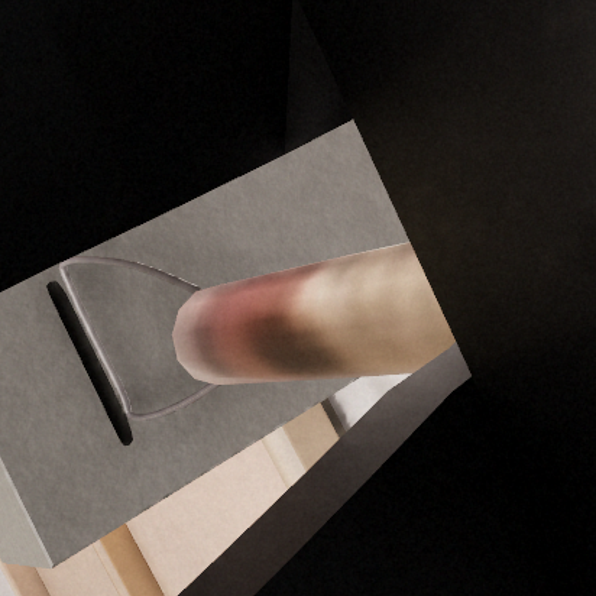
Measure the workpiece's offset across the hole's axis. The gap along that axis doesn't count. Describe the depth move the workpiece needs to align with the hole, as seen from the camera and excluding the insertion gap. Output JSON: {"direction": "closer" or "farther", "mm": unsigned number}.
{"direction": "closer", "mm": 1}
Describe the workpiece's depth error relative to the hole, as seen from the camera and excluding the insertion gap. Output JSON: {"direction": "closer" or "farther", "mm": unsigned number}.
{"direction": "farther", "mm": 1}
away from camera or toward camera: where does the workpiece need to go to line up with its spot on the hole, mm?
toward camera, 1 mm
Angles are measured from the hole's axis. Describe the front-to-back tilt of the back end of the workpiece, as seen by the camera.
Leaning away from the camera
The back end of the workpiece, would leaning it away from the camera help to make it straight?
No
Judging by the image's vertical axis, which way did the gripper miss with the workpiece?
Up
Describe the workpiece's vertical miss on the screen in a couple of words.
Too far up
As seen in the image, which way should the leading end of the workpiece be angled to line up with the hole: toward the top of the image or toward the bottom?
bottom
